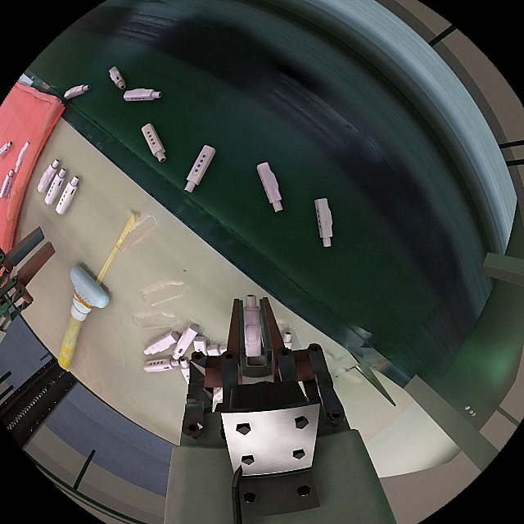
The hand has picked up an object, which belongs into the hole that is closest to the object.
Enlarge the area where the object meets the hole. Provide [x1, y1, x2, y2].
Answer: [190, 300, 290, 400]
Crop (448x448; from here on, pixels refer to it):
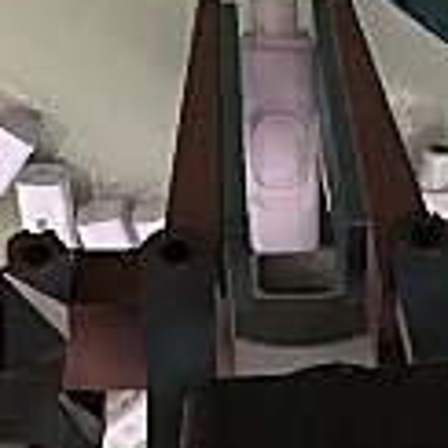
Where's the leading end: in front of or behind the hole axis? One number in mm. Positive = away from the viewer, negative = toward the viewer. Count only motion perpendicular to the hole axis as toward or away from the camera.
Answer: +5.6
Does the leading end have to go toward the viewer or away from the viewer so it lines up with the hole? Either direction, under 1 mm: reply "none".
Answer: Toward
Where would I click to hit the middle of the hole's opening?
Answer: (297, 271)
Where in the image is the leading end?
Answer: (285, 238)
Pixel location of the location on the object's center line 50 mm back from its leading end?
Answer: (274, 15)
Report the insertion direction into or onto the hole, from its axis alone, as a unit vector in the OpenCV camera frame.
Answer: [0.01, 0.99, 0.16]
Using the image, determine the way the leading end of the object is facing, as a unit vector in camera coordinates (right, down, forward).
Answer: [0.03, 0.99, 0.12]
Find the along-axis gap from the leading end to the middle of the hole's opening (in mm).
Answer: 4.7 mm
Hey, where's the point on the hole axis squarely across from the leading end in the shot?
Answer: (296, 253)
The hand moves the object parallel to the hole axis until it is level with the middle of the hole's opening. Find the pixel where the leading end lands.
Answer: (286, 256)
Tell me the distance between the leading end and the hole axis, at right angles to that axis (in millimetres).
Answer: 6.0 mm
